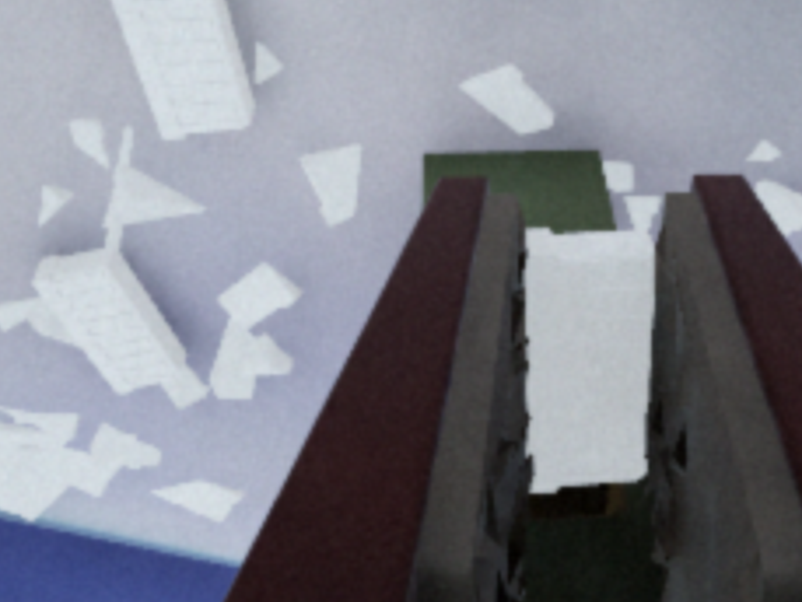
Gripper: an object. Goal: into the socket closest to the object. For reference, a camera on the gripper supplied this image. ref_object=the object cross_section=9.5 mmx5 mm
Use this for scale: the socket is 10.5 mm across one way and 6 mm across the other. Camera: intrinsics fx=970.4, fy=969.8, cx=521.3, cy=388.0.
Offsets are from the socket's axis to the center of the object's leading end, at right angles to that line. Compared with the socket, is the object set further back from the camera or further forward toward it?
Further back
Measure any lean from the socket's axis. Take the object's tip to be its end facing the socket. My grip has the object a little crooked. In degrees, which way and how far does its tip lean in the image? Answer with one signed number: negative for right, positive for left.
-3.9°
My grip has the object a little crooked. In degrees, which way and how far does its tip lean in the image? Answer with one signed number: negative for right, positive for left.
-3.9°
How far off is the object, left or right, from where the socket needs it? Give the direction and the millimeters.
2.3 mm right
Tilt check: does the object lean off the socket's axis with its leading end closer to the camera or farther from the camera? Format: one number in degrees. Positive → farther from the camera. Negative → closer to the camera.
-14.6
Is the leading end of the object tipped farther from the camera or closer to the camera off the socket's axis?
Closer
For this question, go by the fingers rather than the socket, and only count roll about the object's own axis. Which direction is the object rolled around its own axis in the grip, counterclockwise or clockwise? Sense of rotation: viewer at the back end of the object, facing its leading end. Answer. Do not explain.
Counterclockwise
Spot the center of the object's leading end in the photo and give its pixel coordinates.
(584, 472)
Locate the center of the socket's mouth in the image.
(554, 487)
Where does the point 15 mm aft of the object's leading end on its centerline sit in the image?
(587, 307)
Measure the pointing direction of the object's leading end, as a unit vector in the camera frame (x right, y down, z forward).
[0.02, 0.85, 0.52]
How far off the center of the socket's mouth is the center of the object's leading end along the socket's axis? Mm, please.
1.2 mm
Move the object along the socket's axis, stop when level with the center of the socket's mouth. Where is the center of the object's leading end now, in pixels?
(583, 482)
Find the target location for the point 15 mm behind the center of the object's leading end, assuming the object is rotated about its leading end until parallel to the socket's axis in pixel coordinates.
(598, 339)
